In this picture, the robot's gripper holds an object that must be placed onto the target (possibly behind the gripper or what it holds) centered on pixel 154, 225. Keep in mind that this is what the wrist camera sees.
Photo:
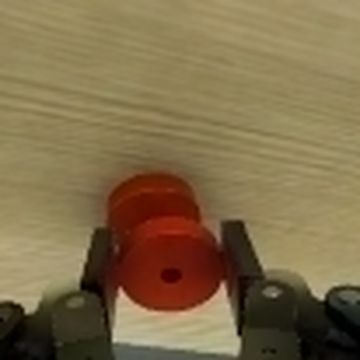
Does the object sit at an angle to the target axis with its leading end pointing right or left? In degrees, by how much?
right, 3°
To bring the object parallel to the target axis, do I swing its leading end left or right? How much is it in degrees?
left, 3°
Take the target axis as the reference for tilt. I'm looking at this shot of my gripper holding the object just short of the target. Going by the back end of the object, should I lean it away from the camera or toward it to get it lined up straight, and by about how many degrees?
Away from the camera, 11°
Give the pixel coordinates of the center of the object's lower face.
(169, 257)
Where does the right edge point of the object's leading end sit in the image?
(221, 251)
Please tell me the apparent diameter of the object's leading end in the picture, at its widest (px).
103 px
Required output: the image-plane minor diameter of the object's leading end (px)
79 px
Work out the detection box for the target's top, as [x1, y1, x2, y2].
[106, 190, 202, 255]
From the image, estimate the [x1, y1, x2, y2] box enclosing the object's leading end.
[117, 215, 220, 294]
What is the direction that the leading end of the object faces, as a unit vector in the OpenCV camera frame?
[0.00, -0.54, 0.84]
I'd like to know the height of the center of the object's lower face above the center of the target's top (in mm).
15.8 mm
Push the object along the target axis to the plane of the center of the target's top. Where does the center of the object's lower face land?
(163, 224)
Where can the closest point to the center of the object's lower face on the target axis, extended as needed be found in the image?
(159, 258)
